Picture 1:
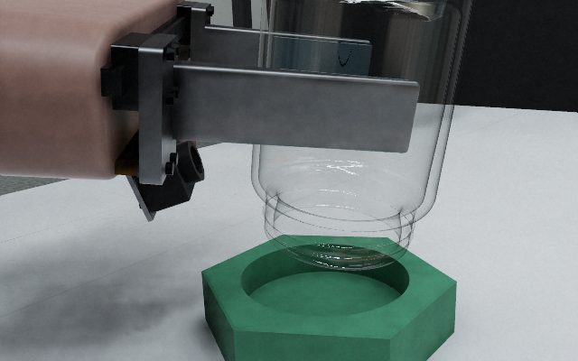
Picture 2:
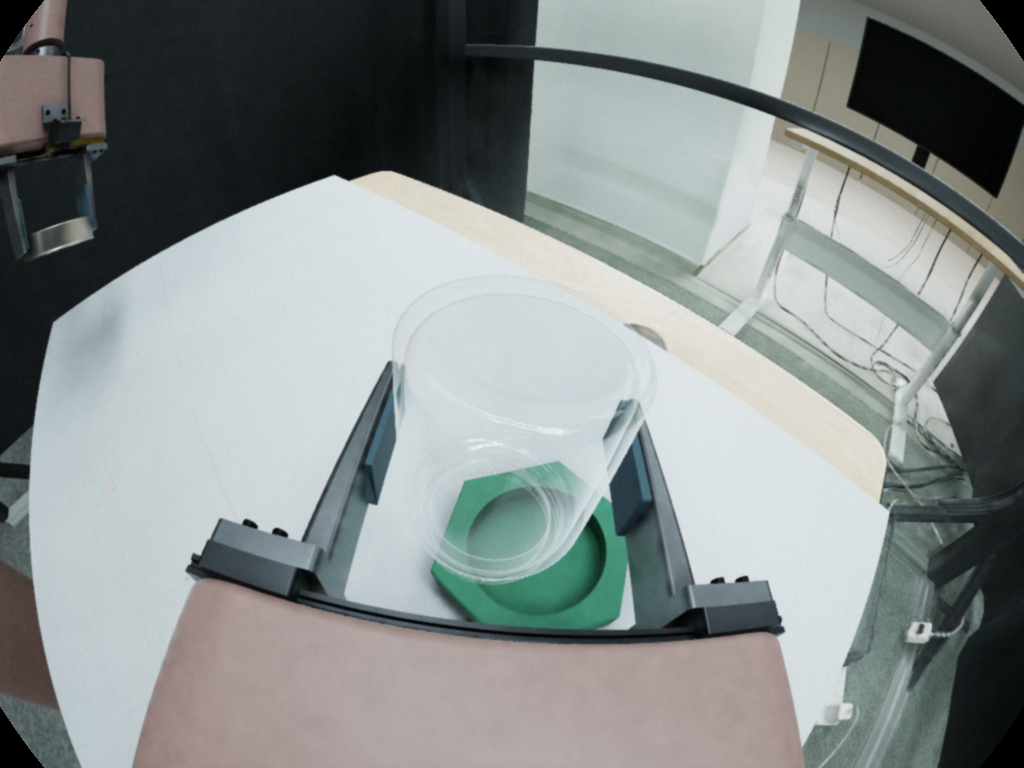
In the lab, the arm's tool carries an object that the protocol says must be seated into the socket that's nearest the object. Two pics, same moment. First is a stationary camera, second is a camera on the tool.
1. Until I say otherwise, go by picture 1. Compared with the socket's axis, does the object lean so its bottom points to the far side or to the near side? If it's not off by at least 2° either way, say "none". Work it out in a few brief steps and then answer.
If it were straight, the object would be seen about 69° from end-on
It's seen about 64° from end-on
Its upper end leans 69 - 64 = 5° to the near side, so its bottom points to the far side
Final answer: Far side
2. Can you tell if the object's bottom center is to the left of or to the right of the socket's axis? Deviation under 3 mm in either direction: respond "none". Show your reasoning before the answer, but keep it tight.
Bottom at (335, 234), socket at (324, 274)
Gap along the axis ≈ 7.6 mm
Pushed straight in, it lands at (335, 251)
Its miss has a component of 11.9 px right
Scale that way ≈ 2.46 px/mm
Offset = 11.9 / 2.46 = 4.8 mm
Final answer: Right
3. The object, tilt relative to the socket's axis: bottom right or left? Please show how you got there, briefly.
Bottom at (335, 234)
50 mm back along its center line: (350, 120)
If it were straight, that would be at (333, 117)
The difference has a component of 16.6 px right
At about 2.54 px/mm, that's 16.6 / 2.54 = 6.5 mm
Its upper end leans asin(6.5 / 50) = 7° that way, so its bottom points left
Final answer: Left
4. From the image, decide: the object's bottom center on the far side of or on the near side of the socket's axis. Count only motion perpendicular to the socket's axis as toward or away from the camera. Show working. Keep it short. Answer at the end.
Picture 1: bottom at (335, 234), socket at (324, 274)
Picture 2: bottom at (488, 523), socket at (537, 547)
Let g be the gap along the axis, d the offset away from picture 1's camera, and s the offset to the right in picture 1
s ≈ 4.9 mm
In picture 1 it looks 16.8 mm out along the axis: 0.91 g + 0.42 d - 0.01 s = 16.8
In picture 2 it looks -24.0 mm across the axis (right is positive): -0.99 d - 0.11 s = -24.0
Solving: g = 7.6 mm, d = 23.7 mm
Final answer: Far side
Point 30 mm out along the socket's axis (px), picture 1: (322, 200)
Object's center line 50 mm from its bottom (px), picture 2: (504, 454)
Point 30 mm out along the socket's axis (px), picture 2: (544, 521)
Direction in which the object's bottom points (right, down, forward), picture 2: [-0.16, 0.75, 0.64]
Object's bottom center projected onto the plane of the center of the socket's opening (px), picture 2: (488, 529)
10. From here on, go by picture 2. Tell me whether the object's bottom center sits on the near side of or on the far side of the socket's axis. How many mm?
Far side, 6.2 mm
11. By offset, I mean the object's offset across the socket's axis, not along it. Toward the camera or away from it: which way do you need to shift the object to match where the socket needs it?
Toward
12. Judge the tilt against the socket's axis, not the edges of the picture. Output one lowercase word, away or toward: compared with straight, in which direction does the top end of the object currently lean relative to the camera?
away
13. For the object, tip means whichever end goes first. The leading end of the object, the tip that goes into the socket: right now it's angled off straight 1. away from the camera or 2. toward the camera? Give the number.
2
